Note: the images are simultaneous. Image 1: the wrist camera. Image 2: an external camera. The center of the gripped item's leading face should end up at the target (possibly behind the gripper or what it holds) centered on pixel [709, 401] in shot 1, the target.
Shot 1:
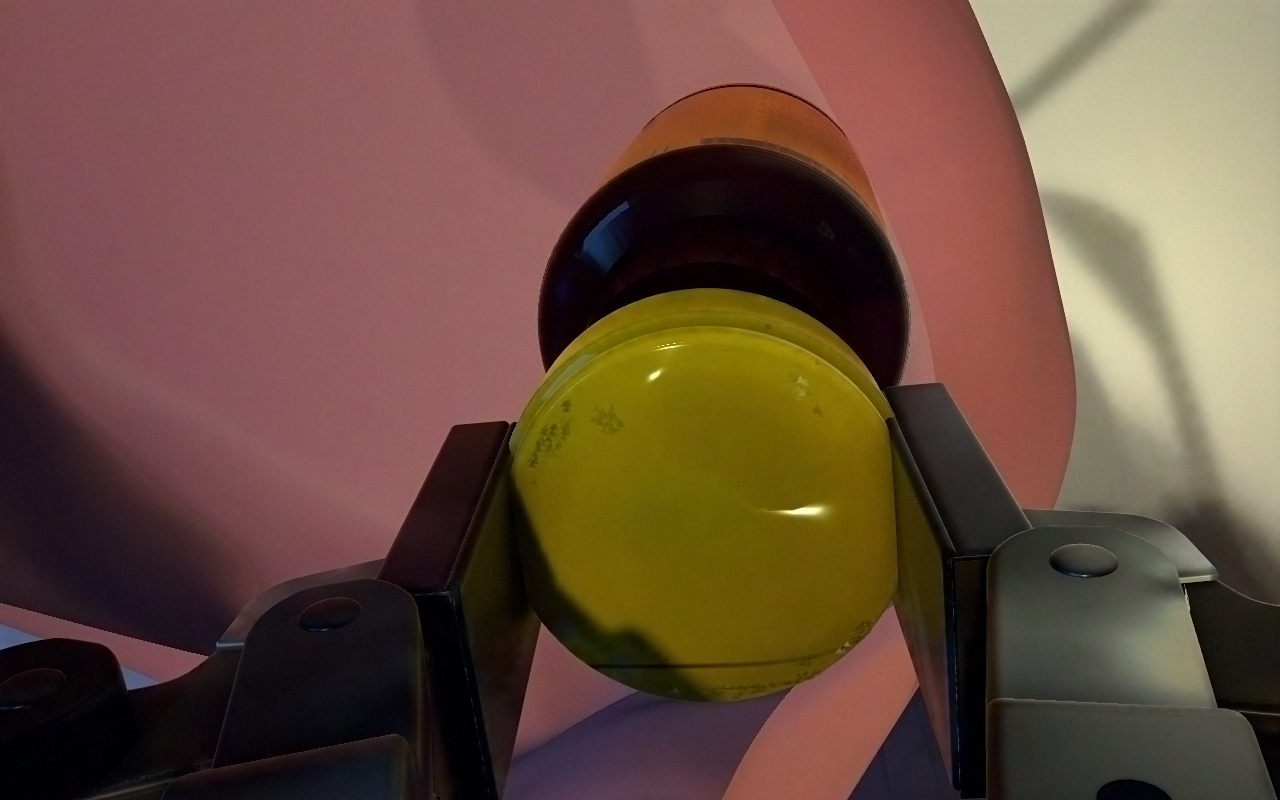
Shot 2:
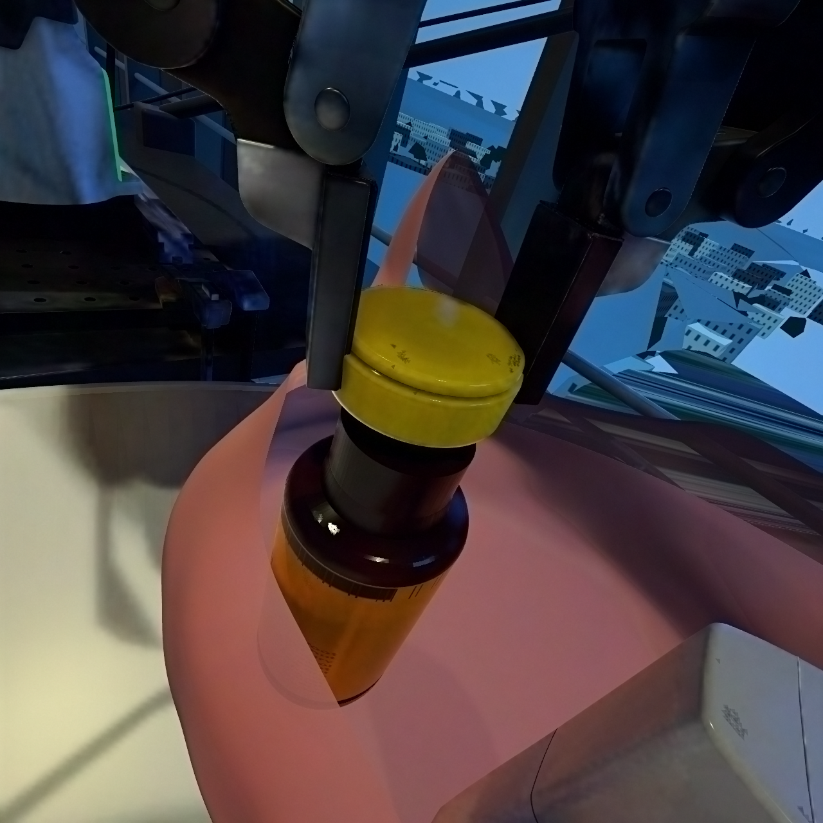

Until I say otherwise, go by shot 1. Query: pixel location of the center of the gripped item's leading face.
(707, 471)
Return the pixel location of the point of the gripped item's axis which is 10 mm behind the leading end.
(706, 510)
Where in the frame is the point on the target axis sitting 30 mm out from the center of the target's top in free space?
(689, 520)
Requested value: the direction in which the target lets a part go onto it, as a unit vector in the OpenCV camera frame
[0.11, -0.35, 0.93]
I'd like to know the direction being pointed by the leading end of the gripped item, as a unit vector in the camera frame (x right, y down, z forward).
[0.06, -0.33, 0.94]
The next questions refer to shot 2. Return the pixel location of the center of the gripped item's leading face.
(417, 384)
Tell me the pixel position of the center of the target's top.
(410, 424)
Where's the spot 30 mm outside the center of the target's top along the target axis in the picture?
(458, 303)
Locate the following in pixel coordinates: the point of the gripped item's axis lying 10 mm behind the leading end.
(429, 346)
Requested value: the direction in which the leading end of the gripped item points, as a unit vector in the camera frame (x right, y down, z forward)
[-0.25, 0.76, 0.60]
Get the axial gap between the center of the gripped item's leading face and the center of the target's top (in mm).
7.6
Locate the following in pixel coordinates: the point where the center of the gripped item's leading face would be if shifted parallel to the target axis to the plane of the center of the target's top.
(407, 410)
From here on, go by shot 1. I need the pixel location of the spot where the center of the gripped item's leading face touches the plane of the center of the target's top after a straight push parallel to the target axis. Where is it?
(711, 444)
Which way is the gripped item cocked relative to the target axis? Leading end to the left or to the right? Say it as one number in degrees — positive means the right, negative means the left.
-3
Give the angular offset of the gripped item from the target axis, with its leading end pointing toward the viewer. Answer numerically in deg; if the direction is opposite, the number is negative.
-1
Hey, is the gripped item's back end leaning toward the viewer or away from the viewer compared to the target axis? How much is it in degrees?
1° toward
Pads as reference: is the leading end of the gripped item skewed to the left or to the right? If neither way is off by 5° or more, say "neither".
neither
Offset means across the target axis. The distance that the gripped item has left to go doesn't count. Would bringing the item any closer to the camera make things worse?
No
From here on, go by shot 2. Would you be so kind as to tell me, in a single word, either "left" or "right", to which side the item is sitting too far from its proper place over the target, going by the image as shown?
left
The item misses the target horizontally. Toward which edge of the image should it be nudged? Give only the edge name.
right
